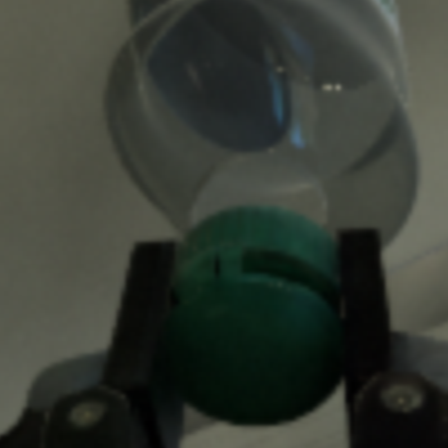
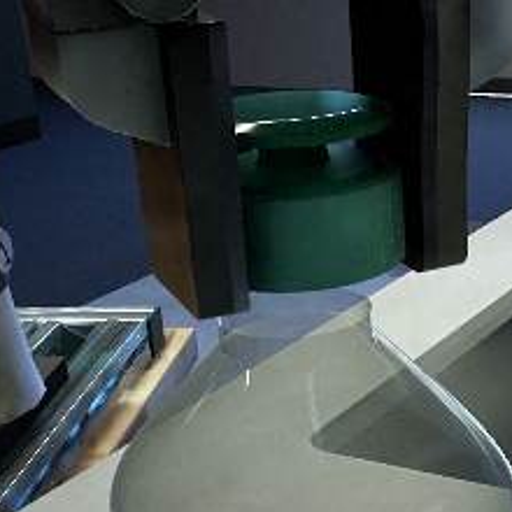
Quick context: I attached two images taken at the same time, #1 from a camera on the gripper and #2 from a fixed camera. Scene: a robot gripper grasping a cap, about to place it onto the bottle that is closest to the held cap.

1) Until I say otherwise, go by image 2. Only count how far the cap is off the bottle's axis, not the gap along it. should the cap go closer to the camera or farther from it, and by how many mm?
farther from the camera, 5.3 mm
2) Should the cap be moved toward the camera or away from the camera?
away from the camera
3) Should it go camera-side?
No.
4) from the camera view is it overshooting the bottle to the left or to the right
to the right
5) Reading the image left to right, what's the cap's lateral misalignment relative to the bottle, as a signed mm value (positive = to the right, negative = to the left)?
+1.8 mm
